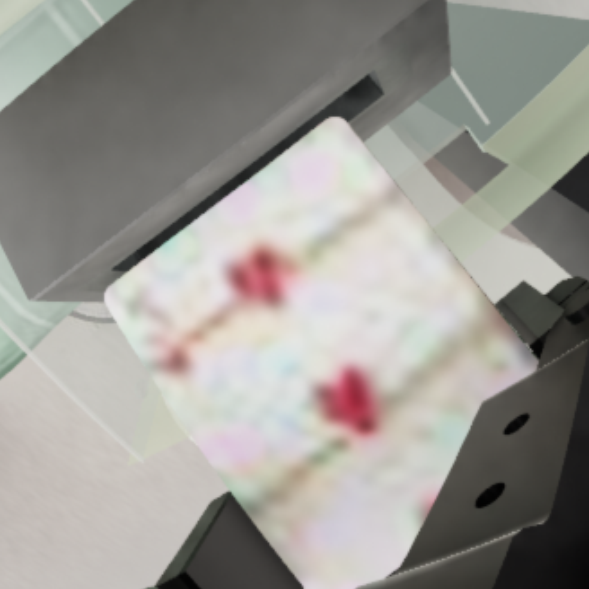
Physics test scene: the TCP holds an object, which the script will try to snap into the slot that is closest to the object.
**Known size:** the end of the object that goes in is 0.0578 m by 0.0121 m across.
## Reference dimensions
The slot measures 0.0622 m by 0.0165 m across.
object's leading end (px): [221, 209]
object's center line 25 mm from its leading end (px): [297, 315]
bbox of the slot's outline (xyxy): [109, 69, 384, 273]
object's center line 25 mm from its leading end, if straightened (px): [295, 317]
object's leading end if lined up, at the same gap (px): [255, 186]
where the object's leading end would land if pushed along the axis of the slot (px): [217, 203]
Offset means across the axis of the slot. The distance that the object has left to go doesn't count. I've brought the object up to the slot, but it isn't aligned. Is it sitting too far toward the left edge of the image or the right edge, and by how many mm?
The left edge, 7.8 mm
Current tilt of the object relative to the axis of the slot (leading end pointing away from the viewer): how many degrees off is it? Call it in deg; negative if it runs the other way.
-0.5
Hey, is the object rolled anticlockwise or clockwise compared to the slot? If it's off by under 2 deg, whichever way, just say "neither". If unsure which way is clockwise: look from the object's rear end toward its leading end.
neither
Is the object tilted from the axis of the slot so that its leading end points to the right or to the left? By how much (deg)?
1.1 deg left
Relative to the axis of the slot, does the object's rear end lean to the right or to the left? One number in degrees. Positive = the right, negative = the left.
1.1
